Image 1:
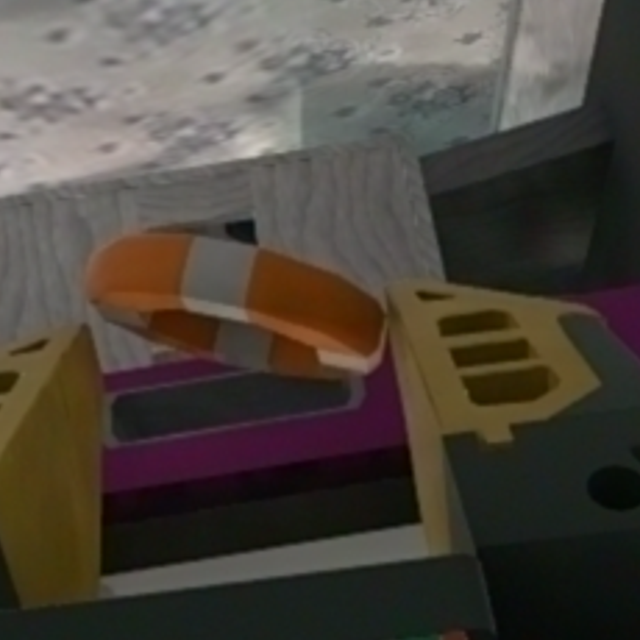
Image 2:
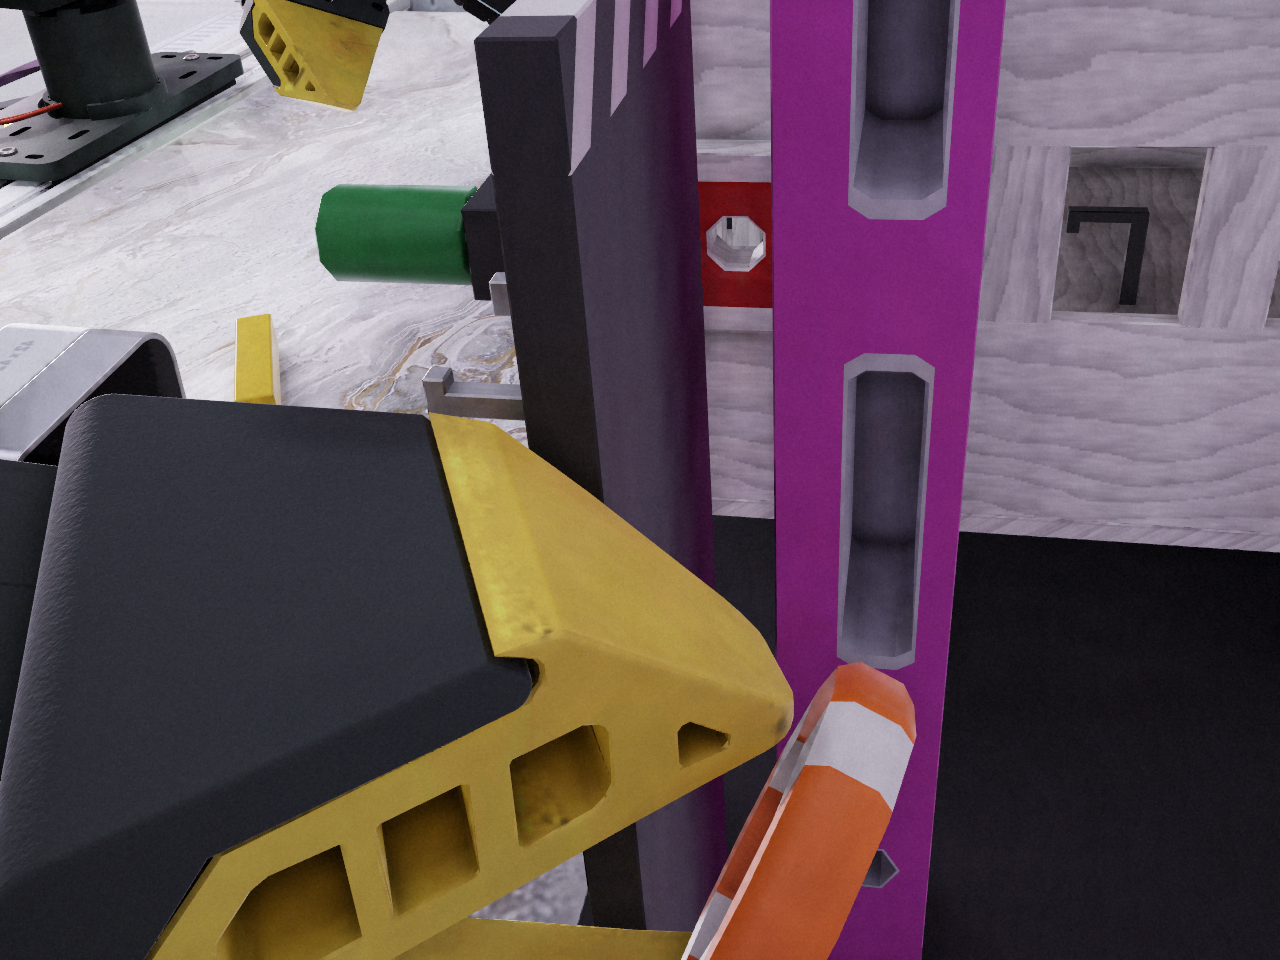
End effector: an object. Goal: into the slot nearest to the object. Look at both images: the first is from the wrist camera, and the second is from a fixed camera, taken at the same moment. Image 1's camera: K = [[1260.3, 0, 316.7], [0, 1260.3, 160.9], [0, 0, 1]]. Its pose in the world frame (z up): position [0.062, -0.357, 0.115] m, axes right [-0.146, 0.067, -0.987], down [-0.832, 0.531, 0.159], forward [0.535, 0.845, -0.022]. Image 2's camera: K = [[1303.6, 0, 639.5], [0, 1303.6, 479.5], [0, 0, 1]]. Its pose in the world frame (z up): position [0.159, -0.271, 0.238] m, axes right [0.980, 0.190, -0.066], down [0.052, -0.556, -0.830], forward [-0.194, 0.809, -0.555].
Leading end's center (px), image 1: [251, 343]
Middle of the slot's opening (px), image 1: [230, 400]
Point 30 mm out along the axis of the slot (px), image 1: [209, 336]
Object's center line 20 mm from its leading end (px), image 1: [238, 315]
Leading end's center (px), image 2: [838, 728]
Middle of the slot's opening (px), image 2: [881, 524]
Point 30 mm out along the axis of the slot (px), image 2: [871, 674]
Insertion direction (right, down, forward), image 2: [0.19, -0.56, 0.81]
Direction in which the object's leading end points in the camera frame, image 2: [0.38, -0.52, 0.76]
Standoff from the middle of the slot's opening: 32.0 mm
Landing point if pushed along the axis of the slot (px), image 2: [853, 565]
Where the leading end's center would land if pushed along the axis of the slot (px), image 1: [269, 411]
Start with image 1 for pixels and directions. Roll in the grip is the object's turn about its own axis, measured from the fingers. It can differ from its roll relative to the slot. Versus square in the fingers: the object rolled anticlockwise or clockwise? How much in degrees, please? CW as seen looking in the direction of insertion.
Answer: 19° clockwise
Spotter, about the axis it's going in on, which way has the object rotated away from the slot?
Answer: Clockwise
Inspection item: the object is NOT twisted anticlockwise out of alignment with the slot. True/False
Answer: True
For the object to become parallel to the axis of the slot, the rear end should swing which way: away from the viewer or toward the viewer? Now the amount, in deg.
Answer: 11° away
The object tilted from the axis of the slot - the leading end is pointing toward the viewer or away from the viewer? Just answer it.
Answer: Away
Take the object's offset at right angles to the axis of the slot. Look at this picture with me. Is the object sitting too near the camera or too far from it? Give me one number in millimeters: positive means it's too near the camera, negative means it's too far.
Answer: +4.6 mm
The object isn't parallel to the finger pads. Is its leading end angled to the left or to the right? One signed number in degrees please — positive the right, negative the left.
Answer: 0
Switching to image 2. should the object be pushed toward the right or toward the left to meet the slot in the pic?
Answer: toward the right
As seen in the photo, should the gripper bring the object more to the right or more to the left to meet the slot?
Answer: It should bring it more to the right.
